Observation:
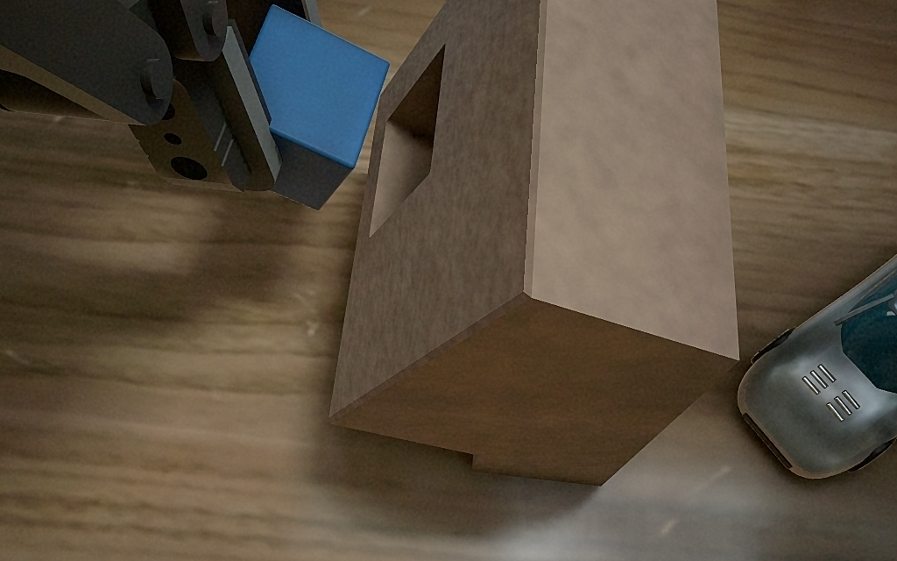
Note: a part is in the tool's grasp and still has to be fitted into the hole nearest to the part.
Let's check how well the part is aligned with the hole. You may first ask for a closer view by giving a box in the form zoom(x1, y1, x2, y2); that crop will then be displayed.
zoom(190, 0, 520, 330)
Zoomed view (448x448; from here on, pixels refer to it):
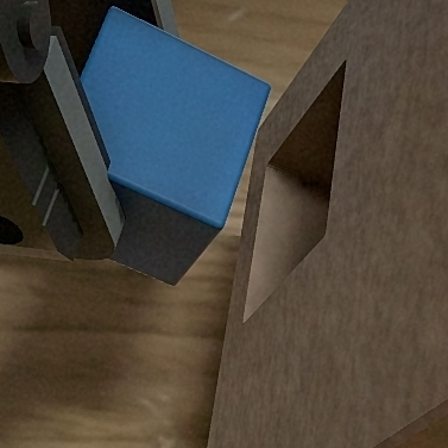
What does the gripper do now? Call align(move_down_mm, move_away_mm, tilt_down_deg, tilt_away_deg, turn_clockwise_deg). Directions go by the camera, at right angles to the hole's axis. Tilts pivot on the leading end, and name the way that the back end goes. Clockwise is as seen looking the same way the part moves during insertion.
align(-2.7, -12.1, 5, -5, -6)
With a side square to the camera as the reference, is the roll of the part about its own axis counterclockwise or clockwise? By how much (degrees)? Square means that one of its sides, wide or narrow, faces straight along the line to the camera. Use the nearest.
29 degrees counterclockwise
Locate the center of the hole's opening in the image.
(292, 195)
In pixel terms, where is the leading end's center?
(222, 190)
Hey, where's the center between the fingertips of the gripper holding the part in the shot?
(74, 122)
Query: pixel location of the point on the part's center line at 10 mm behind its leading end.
(161, 162)
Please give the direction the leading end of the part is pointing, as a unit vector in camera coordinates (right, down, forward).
[0.88, 0.37, 0.30]
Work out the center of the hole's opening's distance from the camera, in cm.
16.3 cm
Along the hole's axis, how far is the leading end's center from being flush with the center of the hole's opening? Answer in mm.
7.4 mm
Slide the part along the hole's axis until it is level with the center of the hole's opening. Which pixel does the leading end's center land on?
(266, 205)
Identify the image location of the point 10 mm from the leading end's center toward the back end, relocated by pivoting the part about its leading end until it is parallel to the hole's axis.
(159, 168)
